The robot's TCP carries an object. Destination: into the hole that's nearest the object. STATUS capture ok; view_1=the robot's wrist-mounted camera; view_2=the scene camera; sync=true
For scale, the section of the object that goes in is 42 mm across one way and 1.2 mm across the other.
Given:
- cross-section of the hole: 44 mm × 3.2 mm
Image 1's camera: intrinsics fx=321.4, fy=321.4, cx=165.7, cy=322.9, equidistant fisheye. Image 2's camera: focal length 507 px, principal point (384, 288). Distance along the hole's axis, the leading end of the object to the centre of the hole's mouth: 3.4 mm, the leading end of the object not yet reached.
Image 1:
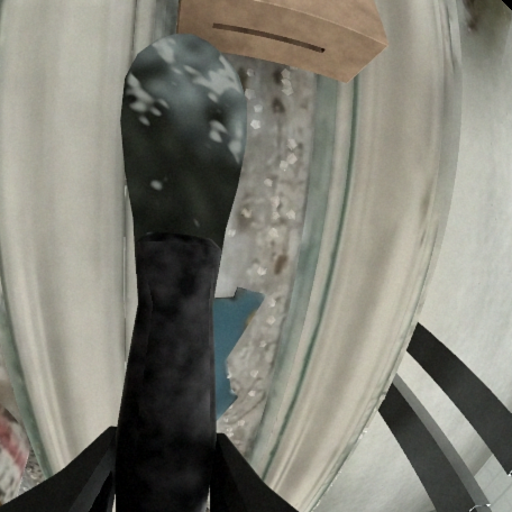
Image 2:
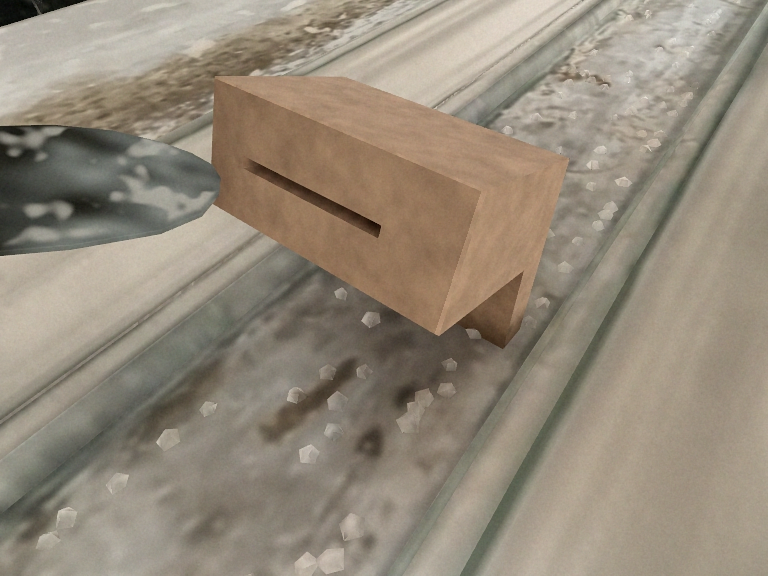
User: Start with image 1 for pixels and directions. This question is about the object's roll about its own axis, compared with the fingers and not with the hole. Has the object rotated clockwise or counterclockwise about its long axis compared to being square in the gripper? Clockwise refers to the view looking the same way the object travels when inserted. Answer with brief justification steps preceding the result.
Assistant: Across its leading end, its midline runs from (179, 32) to (203, 37)
Square in the fingers, that would run from (178, 34) to (203, 35)
So it's rolled about 15° clockwise
Answer: clockwise

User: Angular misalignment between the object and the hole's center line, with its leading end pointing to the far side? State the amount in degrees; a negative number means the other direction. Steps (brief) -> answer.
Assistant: If it were straight, the object would be seen about 47° from end-on
It's seen about 43° from end-on
Its rear end leans 47 - 43 = 4° to the near side, so its leading end points to the far side
Answer: 4

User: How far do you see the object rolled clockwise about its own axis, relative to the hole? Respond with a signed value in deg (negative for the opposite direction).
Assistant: 11
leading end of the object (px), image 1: (191, 34)
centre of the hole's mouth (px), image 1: (271, 36)
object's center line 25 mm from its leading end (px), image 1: (188, 81)
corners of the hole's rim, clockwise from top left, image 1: (213, 22), (325, 49), (322, 53), (212, 28)
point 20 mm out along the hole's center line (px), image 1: (274, 74)
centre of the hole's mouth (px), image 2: (306, 194)
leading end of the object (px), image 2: (212, 166)
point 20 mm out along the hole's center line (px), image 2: (238, 211)
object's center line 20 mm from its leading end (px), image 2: (138, 172)
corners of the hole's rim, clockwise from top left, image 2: (243, 155), (381, 225), (378, 238), (242, 168)
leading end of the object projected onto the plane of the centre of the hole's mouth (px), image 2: (223, 164)
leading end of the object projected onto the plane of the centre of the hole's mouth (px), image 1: (191, 28)
